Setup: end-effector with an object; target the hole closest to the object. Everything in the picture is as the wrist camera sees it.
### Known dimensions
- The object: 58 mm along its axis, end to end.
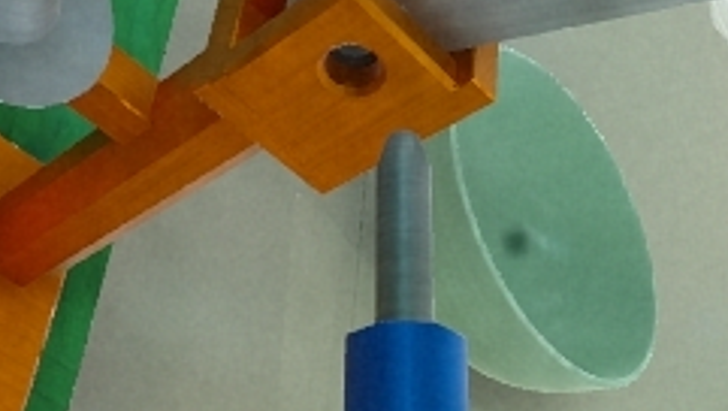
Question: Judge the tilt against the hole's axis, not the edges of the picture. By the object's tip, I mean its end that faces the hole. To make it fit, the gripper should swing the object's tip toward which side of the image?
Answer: Right
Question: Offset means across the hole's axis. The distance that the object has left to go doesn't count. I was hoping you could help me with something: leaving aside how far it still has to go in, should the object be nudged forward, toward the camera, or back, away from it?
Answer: back
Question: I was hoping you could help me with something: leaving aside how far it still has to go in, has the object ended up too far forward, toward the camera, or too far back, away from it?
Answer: forward
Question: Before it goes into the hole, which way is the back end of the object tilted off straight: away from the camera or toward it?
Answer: The back end is tilted 10° away from the camera.
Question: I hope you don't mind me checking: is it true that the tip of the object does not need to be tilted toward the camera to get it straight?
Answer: Yes
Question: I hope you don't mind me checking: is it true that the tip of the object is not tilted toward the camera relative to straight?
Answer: No
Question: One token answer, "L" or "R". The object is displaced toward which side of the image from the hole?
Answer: R
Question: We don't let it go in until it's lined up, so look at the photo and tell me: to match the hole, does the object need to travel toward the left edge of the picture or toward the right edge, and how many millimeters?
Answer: Toward the left edge, 7 mm
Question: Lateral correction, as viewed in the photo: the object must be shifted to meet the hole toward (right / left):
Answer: Left
